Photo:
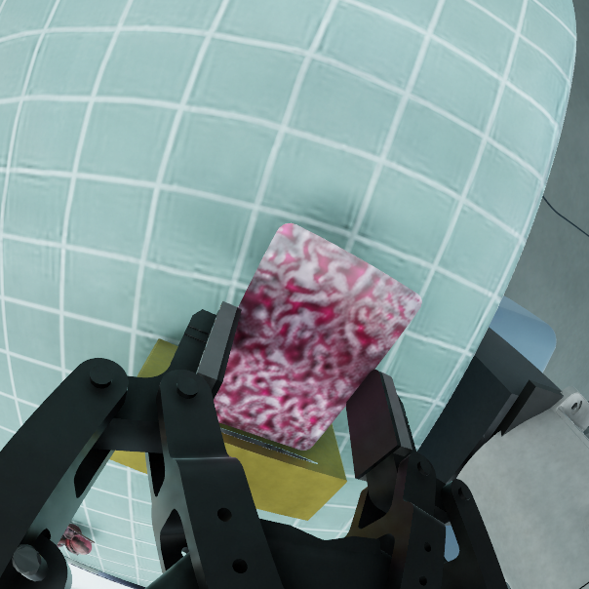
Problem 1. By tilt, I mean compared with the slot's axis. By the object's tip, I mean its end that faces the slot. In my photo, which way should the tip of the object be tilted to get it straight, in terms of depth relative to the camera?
Toward the camera

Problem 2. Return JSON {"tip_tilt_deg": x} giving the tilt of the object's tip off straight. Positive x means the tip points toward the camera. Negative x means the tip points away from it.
{"tip_tilt_deg": -4}

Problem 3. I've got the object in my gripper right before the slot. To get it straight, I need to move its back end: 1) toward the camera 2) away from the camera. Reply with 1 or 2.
2

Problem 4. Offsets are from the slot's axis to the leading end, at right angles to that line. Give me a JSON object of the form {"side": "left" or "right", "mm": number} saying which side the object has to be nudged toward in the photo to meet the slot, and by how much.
{"side": "right", "mm": 3.4}

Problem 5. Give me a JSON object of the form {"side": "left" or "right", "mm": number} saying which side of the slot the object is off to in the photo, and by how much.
{"side": "left", "mm": 3.4}

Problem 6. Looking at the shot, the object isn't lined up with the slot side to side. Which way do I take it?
Right
